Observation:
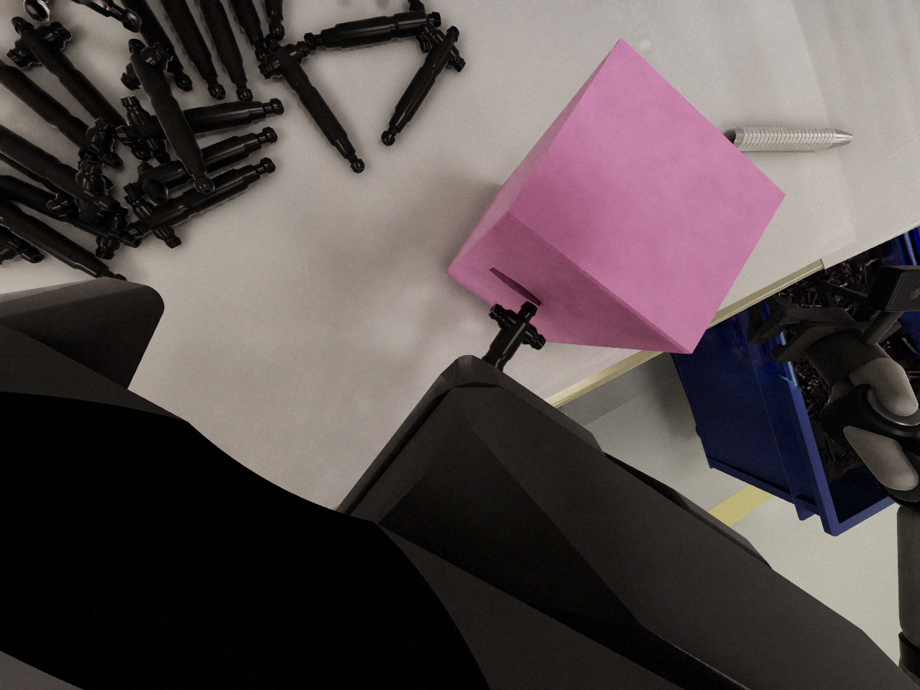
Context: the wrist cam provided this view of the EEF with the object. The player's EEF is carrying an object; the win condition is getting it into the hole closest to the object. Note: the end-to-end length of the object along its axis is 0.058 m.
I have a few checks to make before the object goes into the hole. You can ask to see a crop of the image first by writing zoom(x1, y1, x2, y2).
zoom(430, 250, 590, 410)
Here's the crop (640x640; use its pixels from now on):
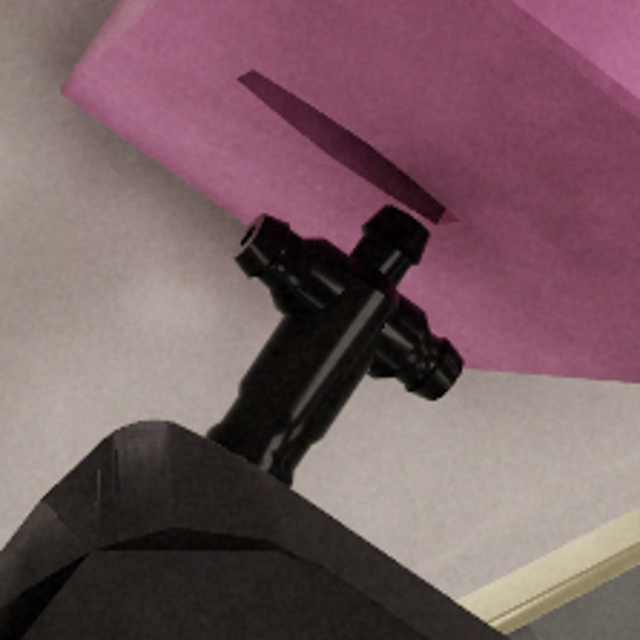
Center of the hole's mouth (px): [348, 149]
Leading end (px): [406, 220]
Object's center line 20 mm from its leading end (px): [274, 420]
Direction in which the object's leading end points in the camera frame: [0.56, -0.83, 0.04]
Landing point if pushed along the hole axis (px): [425, 190]
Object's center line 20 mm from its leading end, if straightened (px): [278, 423]
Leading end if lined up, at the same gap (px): [329, 179]
